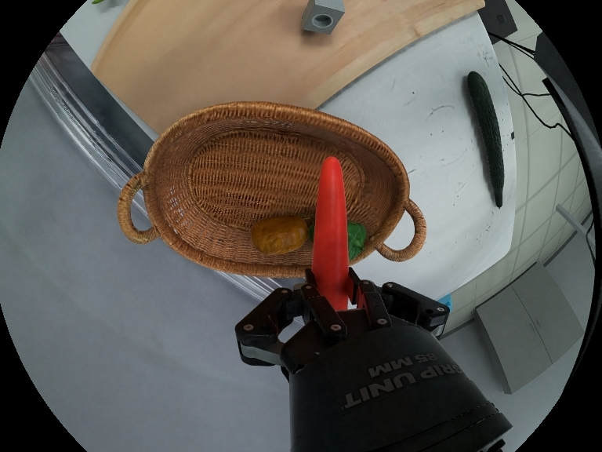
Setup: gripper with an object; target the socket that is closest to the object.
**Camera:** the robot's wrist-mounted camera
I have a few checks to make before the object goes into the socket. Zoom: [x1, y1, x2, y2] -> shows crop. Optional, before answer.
[150, 0, 500, 350]
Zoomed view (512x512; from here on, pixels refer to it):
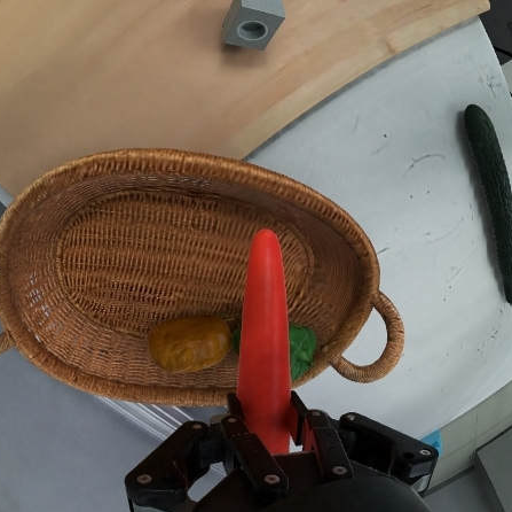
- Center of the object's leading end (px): [265, 229]
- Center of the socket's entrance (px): [252, 30]
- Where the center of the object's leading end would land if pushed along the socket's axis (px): [250, 33]
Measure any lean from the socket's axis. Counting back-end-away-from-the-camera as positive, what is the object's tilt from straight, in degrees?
9.4 degrees
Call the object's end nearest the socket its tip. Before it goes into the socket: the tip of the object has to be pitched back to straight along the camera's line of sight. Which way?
Away from the lens
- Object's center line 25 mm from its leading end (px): [266, 272]
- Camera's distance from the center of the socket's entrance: 26.6 cm
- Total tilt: 9.4 degrees
